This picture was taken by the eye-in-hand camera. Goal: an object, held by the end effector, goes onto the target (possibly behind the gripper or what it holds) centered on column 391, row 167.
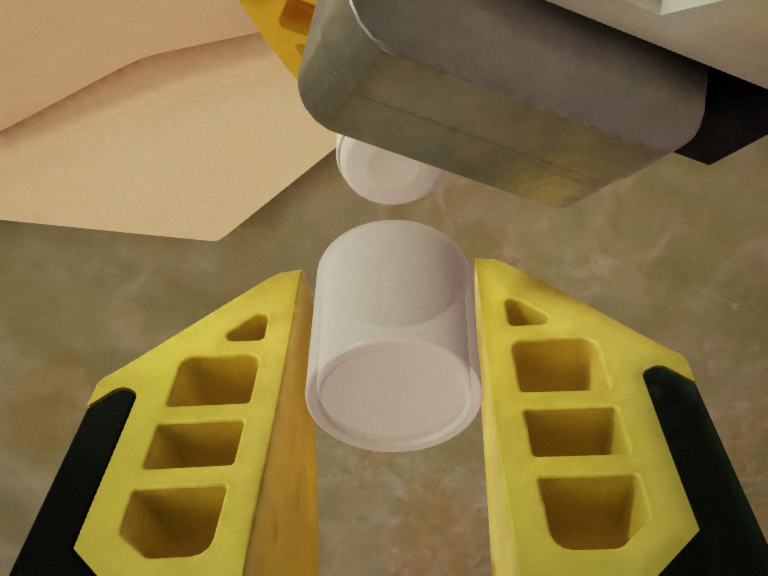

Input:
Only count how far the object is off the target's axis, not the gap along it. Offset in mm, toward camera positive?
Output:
1.6 mm
